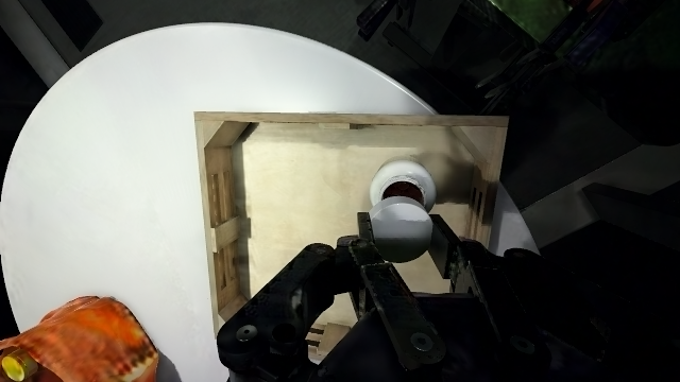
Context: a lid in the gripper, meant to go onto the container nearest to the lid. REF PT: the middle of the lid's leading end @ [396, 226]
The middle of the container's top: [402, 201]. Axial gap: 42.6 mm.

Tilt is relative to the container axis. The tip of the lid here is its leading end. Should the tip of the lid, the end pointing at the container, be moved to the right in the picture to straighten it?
Yes

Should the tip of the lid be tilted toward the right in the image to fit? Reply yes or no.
yes

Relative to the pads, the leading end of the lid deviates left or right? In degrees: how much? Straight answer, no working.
0.0°

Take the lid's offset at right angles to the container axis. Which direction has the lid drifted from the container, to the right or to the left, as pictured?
It has drifted to the left.

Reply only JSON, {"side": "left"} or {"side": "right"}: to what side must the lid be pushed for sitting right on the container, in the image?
{"side": "right"}

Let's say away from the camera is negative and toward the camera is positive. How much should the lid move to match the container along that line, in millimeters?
+5 mm

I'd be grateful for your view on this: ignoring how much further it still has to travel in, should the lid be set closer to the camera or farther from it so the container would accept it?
closer
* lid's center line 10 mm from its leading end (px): [400, 233]
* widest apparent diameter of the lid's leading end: 65 px
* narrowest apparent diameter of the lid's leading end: 57 px
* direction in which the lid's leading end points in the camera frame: [0.02, -0.32, 0.95]
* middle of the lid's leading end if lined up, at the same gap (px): [402, 218]
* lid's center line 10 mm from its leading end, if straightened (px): [396, 231]
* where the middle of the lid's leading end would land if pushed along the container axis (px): [397, 207]
